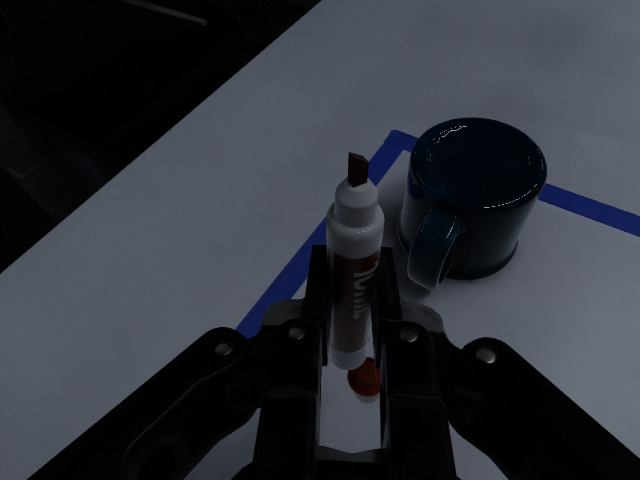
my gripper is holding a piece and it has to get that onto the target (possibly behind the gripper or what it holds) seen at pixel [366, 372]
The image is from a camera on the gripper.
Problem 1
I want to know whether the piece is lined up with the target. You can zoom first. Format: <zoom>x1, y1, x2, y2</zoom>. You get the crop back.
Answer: <zoom>290, 280, 400, 390</zoom>
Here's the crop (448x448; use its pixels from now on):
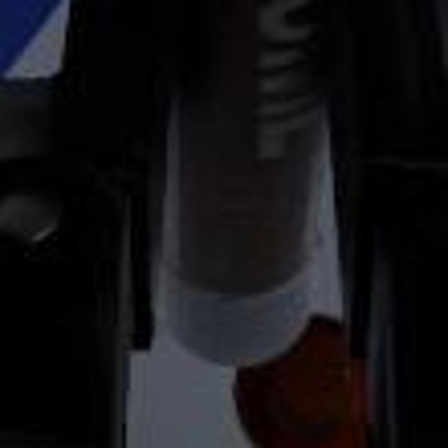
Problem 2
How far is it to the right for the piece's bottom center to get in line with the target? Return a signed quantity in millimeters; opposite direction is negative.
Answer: 8.4
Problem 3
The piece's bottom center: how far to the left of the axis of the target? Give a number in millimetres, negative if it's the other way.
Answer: 8.4
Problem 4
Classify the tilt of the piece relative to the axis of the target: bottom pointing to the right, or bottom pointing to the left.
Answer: Left
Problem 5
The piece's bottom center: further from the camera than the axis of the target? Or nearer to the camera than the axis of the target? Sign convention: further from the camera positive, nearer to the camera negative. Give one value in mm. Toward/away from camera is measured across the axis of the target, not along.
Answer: 6.7
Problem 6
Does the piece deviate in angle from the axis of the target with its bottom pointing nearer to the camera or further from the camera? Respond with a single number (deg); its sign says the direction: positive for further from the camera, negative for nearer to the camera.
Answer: -5
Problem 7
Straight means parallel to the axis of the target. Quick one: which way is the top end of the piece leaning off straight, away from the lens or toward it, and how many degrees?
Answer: Away from the lens, 5°
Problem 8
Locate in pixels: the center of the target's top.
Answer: (313, 376)
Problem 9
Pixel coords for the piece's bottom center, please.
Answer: (233, 292)
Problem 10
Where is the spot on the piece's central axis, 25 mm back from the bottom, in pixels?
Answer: (240, 183)
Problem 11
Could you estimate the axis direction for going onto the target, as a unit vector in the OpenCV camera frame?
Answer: [0.10, 0.57, 0.82]
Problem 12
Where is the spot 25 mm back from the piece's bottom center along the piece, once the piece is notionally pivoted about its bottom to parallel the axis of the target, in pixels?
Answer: (223, 205)
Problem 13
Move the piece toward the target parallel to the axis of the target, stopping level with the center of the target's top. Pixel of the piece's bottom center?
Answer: (237, 323)
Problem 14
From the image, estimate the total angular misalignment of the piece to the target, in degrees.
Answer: 7°
